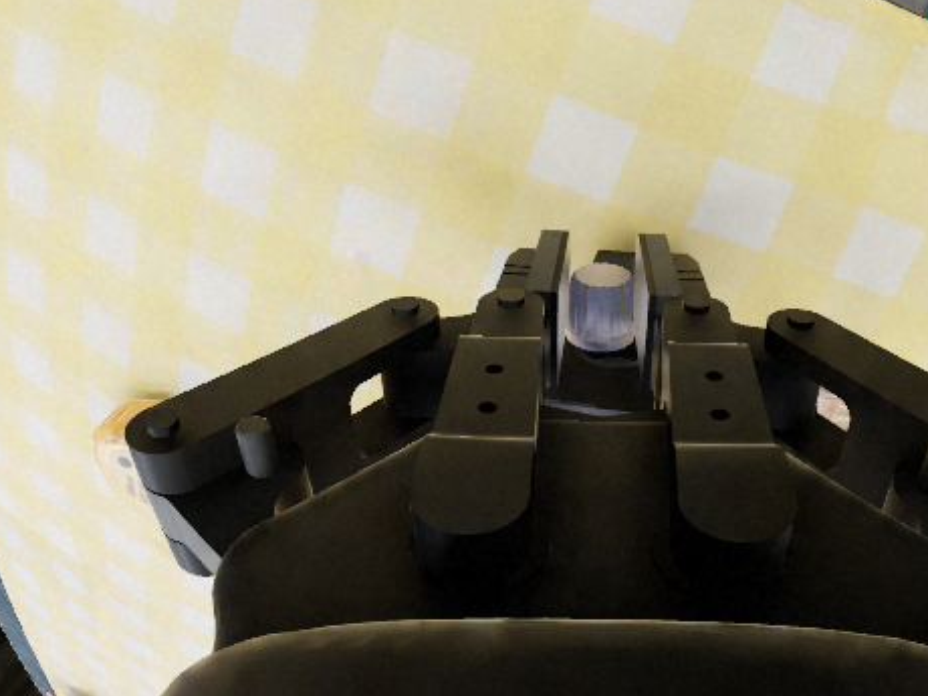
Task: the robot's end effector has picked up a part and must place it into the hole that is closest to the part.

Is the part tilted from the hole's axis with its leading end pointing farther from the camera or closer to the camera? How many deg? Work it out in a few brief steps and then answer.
If it were straight, the part would be seen about 60° from end-on
It's seen about 60° from end-on
Its tail end leans 60 - 60 = 0°
Final answer: 0 deg
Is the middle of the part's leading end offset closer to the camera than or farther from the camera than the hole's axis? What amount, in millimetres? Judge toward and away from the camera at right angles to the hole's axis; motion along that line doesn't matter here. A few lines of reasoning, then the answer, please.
Leading end at (600, 333), hole at (615, 343)
Gap along the axis ≈ 1.7 mm
Pushed straight in, it lands at (600, 339)
Its miss has a component of 3.6 px farther from the camera
Scale that way ≈ 2.07 px/mm
Offset = 3.6 / 2.07 = 1.7 mm
Final answer: Farther, 1.7 mm
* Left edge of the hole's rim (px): (579, 342)
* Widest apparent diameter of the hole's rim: 73 px
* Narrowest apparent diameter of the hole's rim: 37 px
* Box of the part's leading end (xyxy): [565, 317, 634, 351]
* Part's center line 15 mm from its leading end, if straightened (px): (601, 279)
